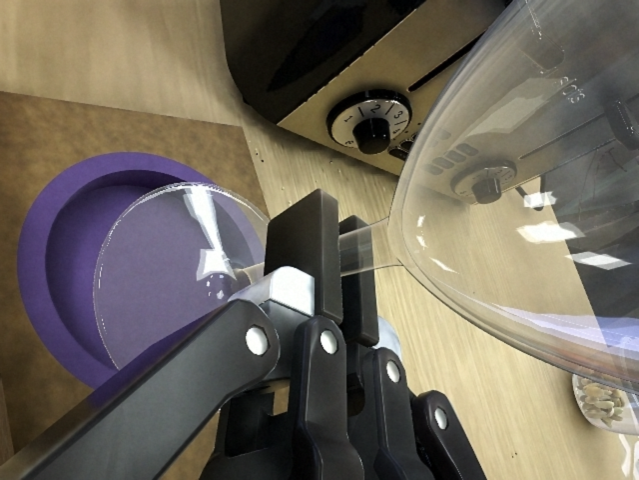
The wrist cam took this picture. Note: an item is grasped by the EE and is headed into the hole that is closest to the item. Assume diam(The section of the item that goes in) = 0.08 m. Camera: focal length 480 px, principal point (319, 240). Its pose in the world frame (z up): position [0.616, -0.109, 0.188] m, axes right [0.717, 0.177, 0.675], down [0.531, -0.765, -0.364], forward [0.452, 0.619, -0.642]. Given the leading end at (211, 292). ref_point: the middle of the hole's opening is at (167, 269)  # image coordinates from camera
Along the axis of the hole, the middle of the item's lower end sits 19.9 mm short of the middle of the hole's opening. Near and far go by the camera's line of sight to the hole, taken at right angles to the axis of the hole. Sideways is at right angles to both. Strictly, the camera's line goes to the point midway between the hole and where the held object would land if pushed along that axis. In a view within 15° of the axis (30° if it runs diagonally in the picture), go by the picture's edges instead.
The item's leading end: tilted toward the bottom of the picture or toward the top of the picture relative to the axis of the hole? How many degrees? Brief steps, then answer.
Leading end at (211, 292)
50 mm back along its center line: (307, 267)
If it were straight, that would be at (304, 241)
The difference has a component of 22.9 px toward the bottom of the picture
At about 3.55 px/mm, that's 22.9 / 3.55 = 6.5 mm
Its tail end leans asin(6.5 / 50) = 7° that way, so its leading end points toward the top of the picture
Answer: up, 7°
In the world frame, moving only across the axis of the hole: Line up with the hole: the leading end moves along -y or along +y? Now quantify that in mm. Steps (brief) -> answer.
Move toward the bottom of the picture ≈ -15.5 mm, along [0.86, -0.51, 0.00]
Move to the far side ≈ 3.5 mm, along [0.51, 0.86, 0.00]
y: -15.5 × -0.51 + 3.5 × 0.86 = 10.9 mm
Answer: +y, 10.9 mm
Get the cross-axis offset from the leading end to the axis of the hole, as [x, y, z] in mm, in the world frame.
[-11.5, 10.9, 0.0]
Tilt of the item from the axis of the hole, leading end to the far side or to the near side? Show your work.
Leading end at (211, 292)
50 mm back along its center line: (307, 267)
If it were straight, that would be at (304, 241)
The difference has a component of 9.7 px to the near side
At about 2.4 px/mm, that's 9.7 / 2.4 = 4.0 mm
Its tail end leans asin(4.0 / 50) = 5° that way, so its leading end points to the far side
Answer: far side
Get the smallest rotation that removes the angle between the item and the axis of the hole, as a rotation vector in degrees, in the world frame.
[-8, -4, 0]
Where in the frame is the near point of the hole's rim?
(65, 327)
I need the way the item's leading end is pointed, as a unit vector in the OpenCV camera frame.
[-0.69, 0.22, 0.69]
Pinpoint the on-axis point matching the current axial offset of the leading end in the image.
(194, 251)
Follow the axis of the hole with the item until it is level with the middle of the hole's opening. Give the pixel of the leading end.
(183, 308)
